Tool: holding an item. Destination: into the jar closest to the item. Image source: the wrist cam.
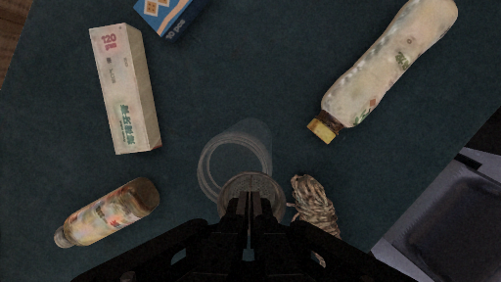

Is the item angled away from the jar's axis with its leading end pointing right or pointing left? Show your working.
Leading end at [251, 196]
10 mm back along its center line: [251, 202]
If it were straight, that would be at [250, 201]
The difference has a component of 1.2 px right
At about 1.31 px/mm, that's 1.2 / 1.31 = 0.9 mm
Its tail end leans asin(0.9 / 10) = 5° that way, so its leading end points left
Answer: Left

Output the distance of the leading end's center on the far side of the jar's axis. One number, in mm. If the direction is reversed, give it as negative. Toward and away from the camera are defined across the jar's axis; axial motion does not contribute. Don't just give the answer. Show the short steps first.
Leading end at [251, 196], jar at [231, 175]
Gap along the axis ≈ 3.9 mm
Pushed straight in, it lands at [252, 194]
Its miss has a component of 10.9 px to the far side
Scale that way ≈ 1.15 px/mm
Offset = 10.9 / 1.15 = 9.5 mm
Answer: 9.5

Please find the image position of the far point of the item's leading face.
[243, 219]

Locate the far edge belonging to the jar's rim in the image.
[221, 203]

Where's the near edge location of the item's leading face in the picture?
[260, 172]

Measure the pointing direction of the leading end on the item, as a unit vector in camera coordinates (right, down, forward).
[0.00, -0.20, 0.98]

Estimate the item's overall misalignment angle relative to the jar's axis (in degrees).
5
